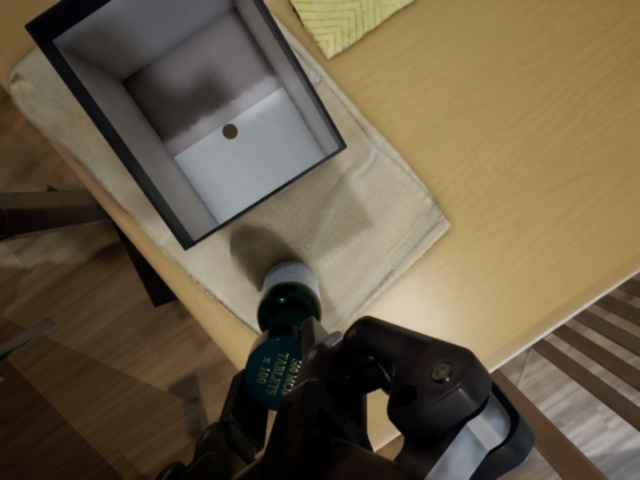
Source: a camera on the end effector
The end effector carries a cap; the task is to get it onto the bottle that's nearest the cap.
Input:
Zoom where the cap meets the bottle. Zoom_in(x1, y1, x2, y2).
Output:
zoom_in(190, 240, 380, 430)
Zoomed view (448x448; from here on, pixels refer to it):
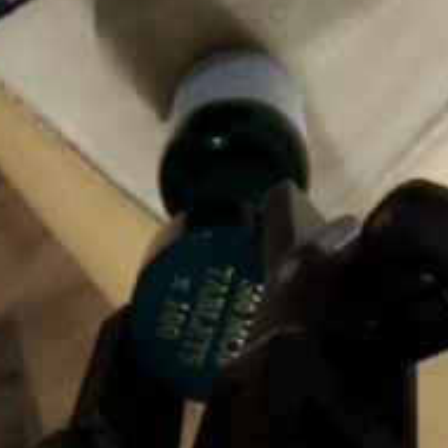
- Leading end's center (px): (229, 285)
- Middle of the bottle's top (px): (233, 208)
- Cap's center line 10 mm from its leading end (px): (227, 310)
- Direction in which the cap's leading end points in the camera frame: [-0.05, -0.17, 0.98]
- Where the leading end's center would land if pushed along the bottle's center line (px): (233, 181)
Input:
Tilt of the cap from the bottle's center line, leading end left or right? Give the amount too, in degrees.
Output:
Right, 1°
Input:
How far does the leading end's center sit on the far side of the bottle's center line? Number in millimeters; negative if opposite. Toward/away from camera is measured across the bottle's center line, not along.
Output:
-8
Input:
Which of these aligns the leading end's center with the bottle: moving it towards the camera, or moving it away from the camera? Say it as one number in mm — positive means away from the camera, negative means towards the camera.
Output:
8
